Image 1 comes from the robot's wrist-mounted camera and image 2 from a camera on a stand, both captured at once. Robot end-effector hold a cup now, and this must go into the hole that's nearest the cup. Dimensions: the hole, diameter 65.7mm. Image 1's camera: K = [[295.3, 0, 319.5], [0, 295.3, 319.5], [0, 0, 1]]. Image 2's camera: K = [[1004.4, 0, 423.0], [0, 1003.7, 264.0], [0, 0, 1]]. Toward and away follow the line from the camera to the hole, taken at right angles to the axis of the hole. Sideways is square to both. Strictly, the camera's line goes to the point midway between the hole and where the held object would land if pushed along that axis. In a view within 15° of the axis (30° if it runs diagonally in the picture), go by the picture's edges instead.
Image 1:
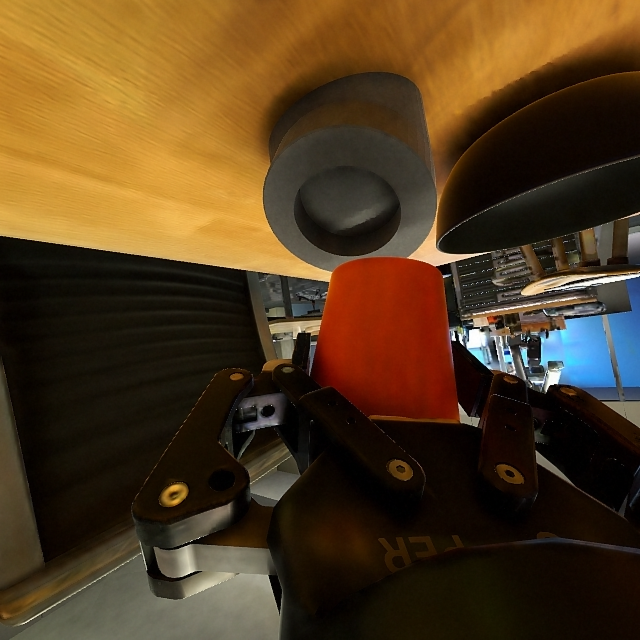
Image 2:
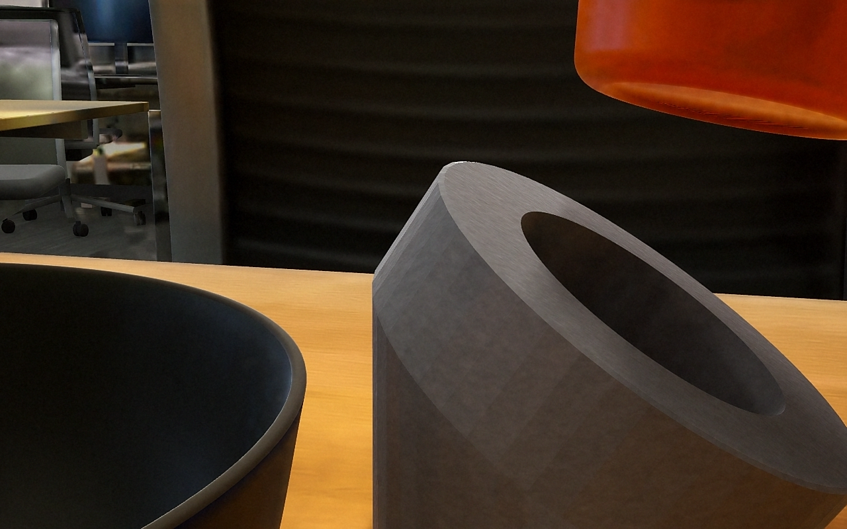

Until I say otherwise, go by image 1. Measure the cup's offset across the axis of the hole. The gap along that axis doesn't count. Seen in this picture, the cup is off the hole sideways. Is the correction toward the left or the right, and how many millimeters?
Toward the left, 25.6 mm
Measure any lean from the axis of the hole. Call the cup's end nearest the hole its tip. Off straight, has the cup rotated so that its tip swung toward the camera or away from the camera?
Toward the camera
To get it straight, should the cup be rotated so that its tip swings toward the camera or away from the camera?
Away from the camera
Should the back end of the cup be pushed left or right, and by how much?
Left, 3°
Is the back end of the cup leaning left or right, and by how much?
Right, 3°
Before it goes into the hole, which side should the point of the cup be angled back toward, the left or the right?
It should be angled back toward the right.
